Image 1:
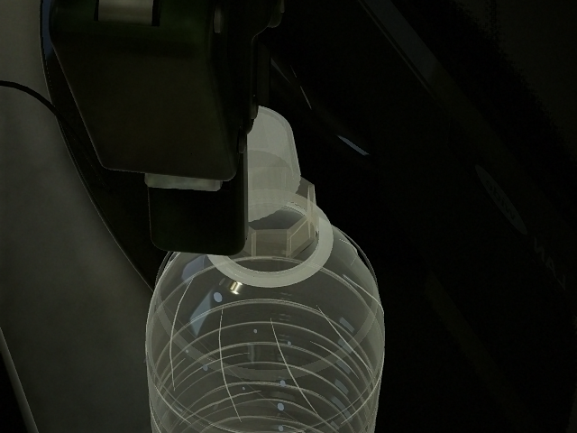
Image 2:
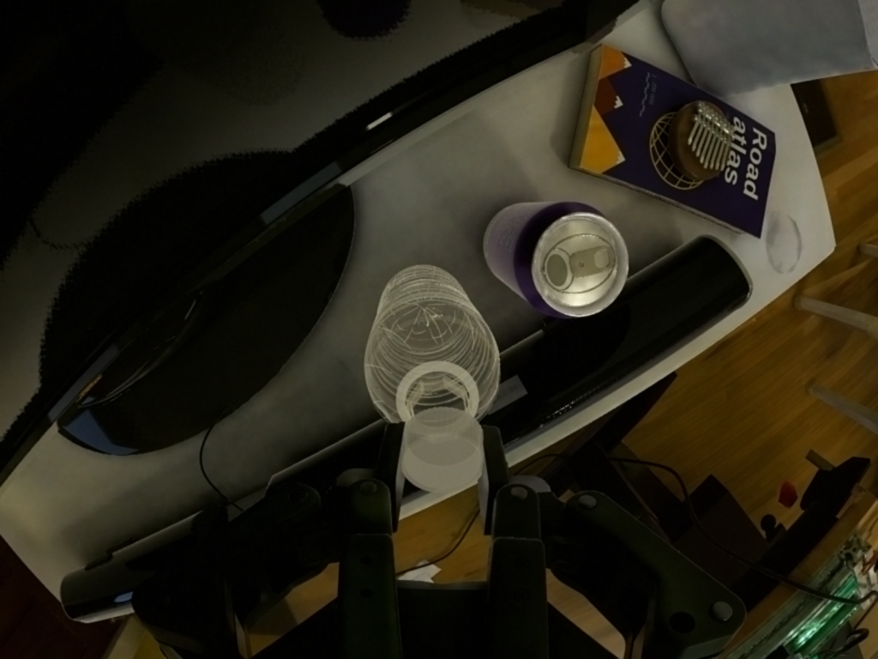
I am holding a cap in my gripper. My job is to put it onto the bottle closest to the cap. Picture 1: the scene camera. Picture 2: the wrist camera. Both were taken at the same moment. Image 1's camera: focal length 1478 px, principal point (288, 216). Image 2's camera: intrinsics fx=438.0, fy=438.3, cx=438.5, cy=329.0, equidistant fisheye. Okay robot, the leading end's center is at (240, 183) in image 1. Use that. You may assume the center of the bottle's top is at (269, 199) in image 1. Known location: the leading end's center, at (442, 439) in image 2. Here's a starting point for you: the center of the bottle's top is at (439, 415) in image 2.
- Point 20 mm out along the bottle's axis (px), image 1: (271, 138)
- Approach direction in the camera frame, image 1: [-0.03, 0.69, 0.73]
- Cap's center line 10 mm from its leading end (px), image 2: (442, 458)
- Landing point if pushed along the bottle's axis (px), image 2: (441, 432)
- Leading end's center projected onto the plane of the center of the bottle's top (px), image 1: (240, 198)

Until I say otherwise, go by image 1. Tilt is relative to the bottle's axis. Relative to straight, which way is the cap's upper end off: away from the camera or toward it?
Its upper end is off away from the camera.

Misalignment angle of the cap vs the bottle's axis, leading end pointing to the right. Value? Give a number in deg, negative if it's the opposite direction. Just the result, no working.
9

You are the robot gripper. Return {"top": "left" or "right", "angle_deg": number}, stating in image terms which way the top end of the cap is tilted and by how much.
{"top": "left", "angle_deg": 9}

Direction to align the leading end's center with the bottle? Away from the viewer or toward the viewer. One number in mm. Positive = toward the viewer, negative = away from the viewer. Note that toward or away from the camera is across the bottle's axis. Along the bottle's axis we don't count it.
0
